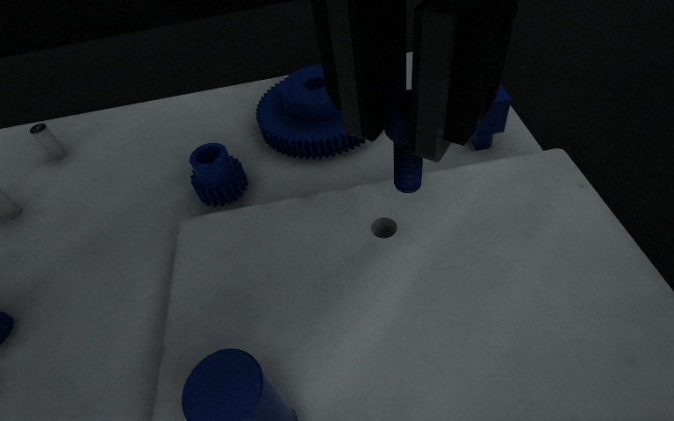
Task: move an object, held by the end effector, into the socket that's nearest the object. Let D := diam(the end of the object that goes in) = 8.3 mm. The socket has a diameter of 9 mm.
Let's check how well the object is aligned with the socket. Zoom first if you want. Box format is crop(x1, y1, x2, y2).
crop(270, 80, 500, 310)
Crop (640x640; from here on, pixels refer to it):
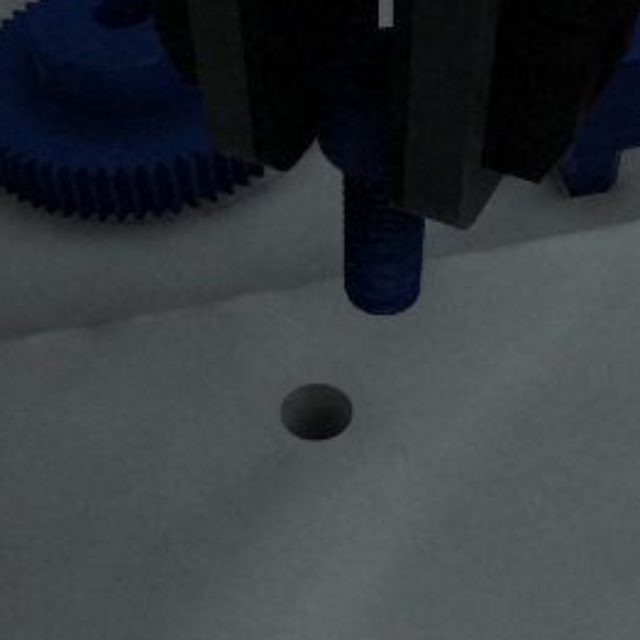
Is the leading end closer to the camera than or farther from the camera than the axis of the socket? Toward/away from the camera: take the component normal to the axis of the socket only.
closer
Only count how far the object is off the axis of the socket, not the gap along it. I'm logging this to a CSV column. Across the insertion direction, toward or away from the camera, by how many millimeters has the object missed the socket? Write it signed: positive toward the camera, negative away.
2.1
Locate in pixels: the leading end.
(382, 288)
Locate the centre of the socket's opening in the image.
(316, 410)
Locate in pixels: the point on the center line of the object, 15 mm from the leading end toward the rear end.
(382, 183)
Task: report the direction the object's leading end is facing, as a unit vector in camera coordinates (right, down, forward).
[0.12, 0.64, 0.75]
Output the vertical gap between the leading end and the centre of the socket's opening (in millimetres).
24.0
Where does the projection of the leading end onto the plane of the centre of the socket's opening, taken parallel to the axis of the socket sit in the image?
(380, 423)
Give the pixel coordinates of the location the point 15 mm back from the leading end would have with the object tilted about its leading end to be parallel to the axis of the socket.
(383, 182)
